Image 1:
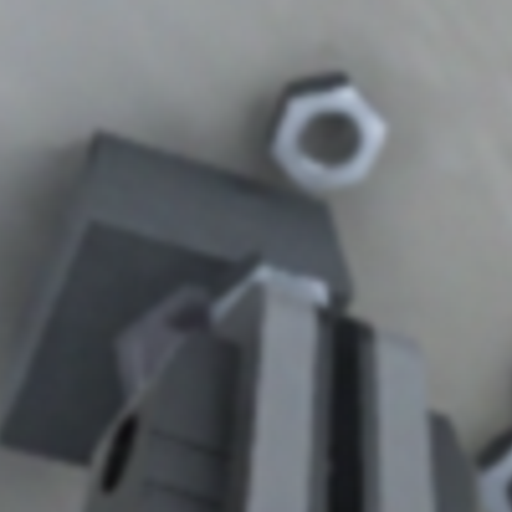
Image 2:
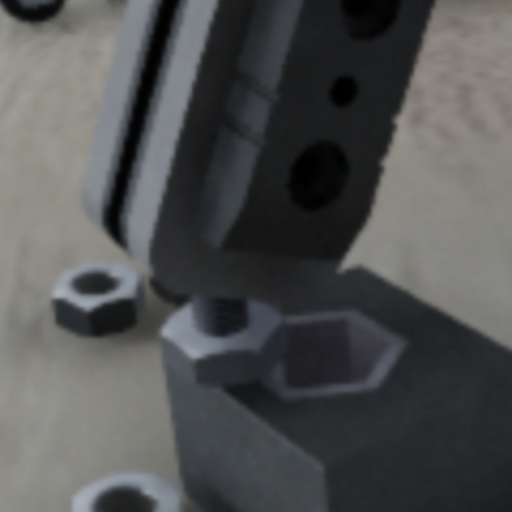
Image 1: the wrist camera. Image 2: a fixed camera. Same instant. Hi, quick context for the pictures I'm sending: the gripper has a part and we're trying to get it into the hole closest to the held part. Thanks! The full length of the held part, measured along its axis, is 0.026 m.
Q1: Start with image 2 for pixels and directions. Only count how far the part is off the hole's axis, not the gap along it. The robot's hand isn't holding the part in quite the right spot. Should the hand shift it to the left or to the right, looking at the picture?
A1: It should shift it to the right.
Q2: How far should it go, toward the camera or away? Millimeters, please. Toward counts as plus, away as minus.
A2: -2.3 mm
